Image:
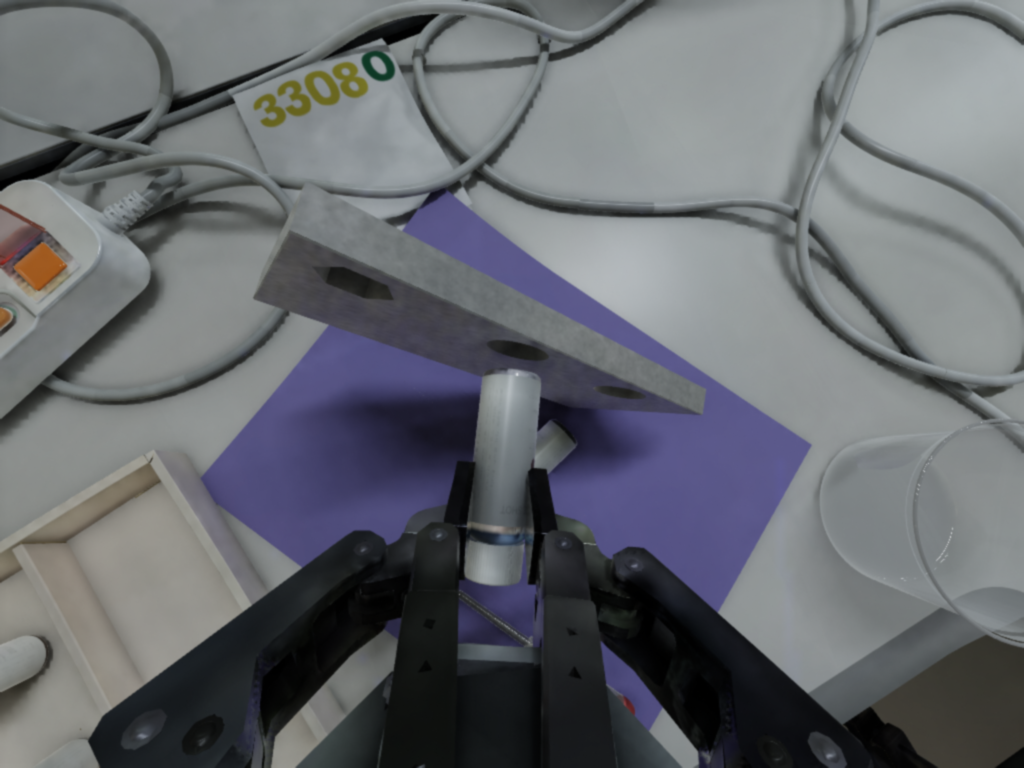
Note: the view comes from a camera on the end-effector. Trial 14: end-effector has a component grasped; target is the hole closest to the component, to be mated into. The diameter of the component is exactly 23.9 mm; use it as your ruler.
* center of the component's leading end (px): (512, 374)
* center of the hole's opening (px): (517, 350)
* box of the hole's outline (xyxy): [486, 340, 548, 360]
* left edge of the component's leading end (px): (483, 371)
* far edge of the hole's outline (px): (515, 357)
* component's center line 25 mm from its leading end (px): (506, 435)
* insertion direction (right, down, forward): [0.21, -0.96, 0.16]
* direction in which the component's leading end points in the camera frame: [0.10, -0.98, 0.19]
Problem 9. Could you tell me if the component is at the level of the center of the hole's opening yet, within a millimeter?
no
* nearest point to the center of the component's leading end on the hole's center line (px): (513, 370)
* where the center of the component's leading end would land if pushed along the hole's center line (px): (516, 355)
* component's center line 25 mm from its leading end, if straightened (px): (499, 434)
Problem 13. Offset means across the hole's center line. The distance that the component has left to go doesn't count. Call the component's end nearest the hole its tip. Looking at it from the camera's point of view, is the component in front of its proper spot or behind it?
behind
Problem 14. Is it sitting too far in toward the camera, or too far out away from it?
Too far out away from it
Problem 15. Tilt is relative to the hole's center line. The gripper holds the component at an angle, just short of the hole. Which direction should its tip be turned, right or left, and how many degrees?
Right, 7 degrees
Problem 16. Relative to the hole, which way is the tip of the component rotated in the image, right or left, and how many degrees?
Left, 7 degrees
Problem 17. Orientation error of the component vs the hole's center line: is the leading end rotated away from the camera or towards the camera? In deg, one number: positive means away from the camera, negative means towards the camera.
1
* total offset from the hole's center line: 7 mm
